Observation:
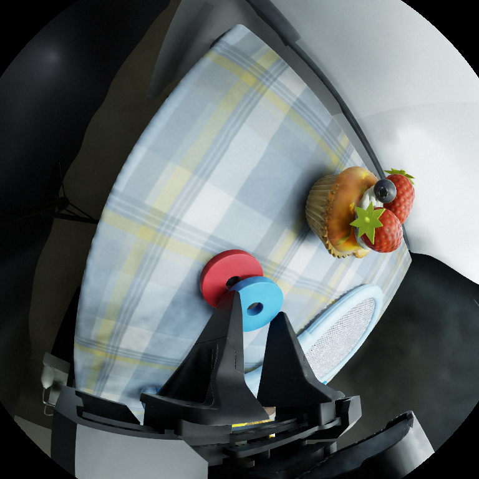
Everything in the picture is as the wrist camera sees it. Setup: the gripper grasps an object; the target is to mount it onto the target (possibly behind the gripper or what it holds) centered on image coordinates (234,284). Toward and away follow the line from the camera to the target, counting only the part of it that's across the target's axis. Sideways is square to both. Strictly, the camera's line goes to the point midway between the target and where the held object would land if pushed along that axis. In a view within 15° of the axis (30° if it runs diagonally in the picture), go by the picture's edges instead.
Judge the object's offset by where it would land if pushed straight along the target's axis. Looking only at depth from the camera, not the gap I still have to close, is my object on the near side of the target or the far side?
It's on the far side.
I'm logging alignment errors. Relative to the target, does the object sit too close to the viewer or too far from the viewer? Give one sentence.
It sits too far from the viewer.
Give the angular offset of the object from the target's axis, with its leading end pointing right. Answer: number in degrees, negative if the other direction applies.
3
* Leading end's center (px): (250, 302)
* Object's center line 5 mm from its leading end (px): (253, 306)
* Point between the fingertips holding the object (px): (255, 304)
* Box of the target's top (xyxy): [201, 253, 263, 310]
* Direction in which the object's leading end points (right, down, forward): [-0.34, -0.36, 0.87]
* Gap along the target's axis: 5.0 mm
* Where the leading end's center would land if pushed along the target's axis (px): (247, 298)
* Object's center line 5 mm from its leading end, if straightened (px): (253, 306)
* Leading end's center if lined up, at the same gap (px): (237, 288)
